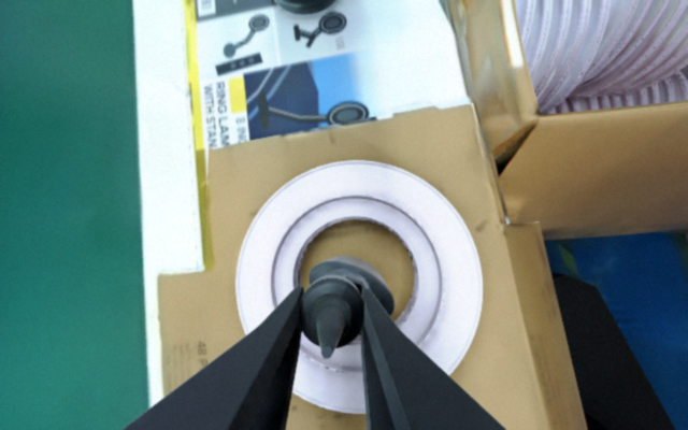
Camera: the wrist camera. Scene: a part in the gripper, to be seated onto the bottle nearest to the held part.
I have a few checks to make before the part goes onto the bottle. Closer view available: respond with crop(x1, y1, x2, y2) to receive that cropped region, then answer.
crop(280, 260, 420, 400)
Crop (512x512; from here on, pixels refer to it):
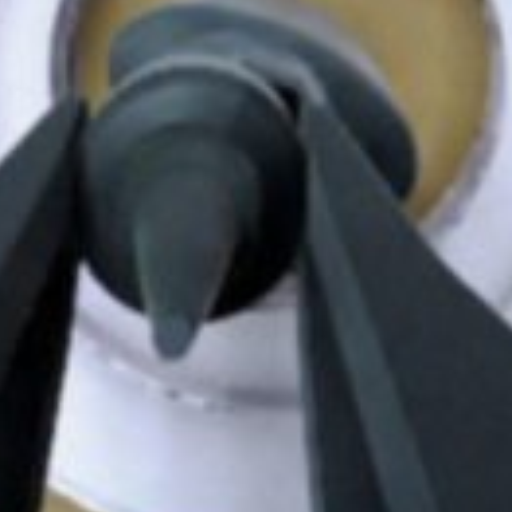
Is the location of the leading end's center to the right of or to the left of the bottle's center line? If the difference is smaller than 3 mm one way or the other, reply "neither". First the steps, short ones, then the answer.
Leading end at (193, 164), bottle at (250, 147)
Gap along the axis ≈ 3.4 mm
Pushed straight on, it lands at (196, 157)
Its miss has a component of 53.6 px to the left
Scale that way ≈ 7.95 px/mm
Offset = 53.6 / 7.95 = 6.7 mm
Answer: left
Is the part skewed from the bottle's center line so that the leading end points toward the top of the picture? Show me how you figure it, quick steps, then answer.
Leading end at (193, 164)
50 mm back along its center line: (174, 326)
If it were straight, that would be at (98, 350)
The difference has a component of 24.1 px toward the top of the picture
At about 16.18 px/mm, that's 24.1 / 16.18 = 1.5 mm
Its rear end leans asin(1.5 / 50) = 2° that way, so its leading end points toward the bottom of the picture
Answer: no
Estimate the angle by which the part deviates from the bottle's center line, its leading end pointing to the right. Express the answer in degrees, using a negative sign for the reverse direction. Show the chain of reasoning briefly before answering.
Leading end at (193, 164)
50 mm back along its center line: (174, 326)
If it were straight, that would be at (98, 350)
The difference has a component of 75.3 px to the right
At about 14.96 px/mm, that's 75.3 / 14.96 = 5.0 mm
Its rear end leans asin(5.0 / 50) = 6° that way, so its leading end points to the left
Answer: -6
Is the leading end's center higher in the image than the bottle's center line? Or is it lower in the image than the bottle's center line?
lower
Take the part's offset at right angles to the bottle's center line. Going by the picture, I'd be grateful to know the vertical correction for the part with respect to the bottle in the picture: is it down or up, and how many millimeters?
Up, 1.4 mm
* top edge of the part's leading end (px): (193, 53)
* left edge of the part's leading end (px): (85, 164)
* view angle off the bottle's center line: 13°
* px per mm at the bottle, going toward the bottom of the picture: 8.3
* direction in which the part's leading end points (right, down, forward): [-0.02, 0.15, 0.99]
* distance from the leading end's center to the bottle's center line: 6.9 mm
